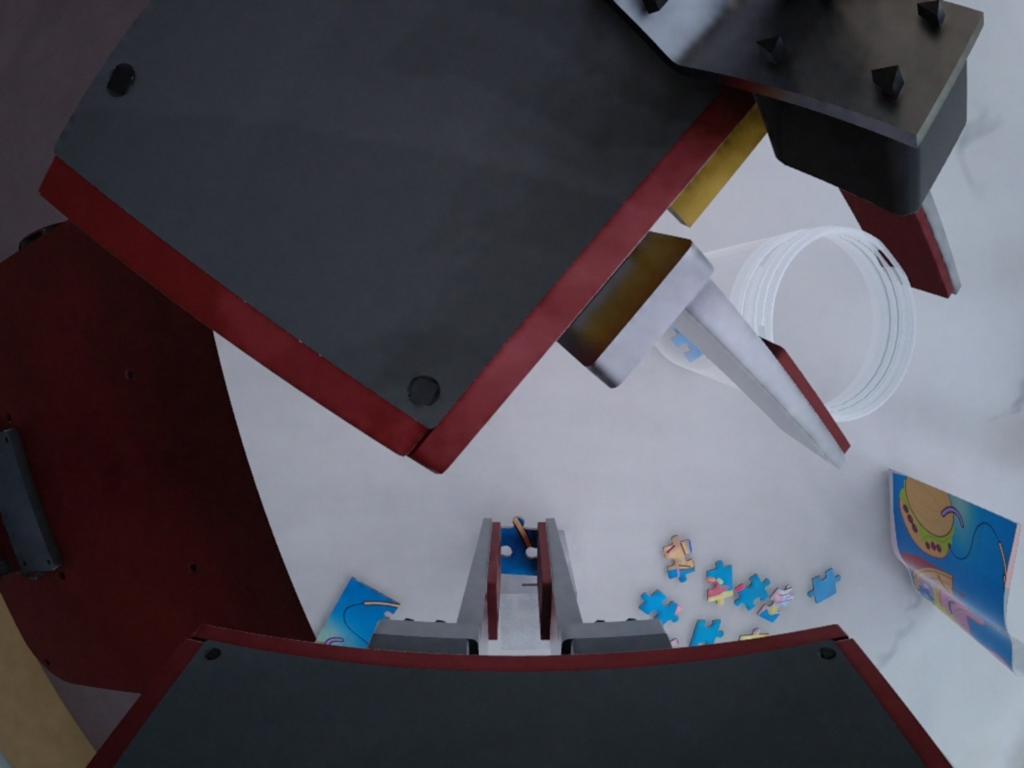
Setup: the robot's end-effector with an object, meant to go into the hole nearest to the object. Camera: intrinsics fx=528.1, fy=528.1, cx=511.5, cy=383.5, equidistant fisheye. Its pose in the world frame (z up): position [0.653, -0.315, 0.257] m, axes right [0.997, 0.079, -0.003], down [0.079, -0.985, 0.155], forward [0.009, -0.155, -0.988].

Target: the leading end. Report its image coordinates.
(518, 574)
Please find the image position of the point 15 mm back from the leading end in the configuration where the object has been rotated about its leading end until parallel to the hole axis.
(518, 539)
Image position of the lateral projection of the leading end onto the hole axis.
(541, 563)
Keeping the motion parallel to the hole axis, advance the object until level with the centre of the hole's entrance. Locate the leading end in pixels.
(519, 595)
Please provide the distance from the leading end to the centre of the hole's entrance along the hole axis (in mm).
9.8
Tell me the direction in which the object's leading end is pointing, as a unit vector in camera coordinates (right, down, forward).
[0.01, 0.98, 0.20]
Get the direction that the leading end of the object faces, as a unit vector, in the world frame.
[0.08, -1.00, -0.05]
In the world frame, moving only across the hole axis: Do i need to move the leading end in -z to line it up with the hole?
Yes
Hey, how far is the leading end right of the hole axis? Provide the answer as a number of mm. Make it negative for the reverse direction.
-8.8
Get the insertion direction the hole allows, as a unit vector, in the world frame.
[0.10, -1.00, 0.00]
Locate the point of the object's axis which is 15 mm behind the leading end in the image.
(518, 540)
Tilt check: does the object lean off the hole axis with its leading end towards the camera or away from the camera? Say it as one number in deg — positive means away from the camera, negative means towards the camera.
3
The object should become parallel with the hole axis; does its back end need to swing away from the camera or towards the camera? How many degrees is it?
3° away
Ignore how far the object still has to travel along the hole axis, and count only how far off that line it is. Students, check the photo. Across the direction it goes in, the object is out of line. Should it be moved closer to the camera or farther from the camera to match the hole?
Farther
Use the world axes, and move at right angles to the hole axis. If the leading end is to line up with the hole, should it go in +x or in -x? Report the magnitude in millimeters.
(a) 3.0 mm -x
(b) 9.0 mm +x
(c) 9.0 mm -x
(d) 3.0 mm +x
b
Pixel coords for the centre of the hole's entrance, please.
(541, 584)
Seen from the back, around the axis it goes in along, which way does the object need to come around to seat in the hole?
Counterclockwise
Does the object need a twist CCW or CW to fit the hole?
It needs an 8° twist CCW.
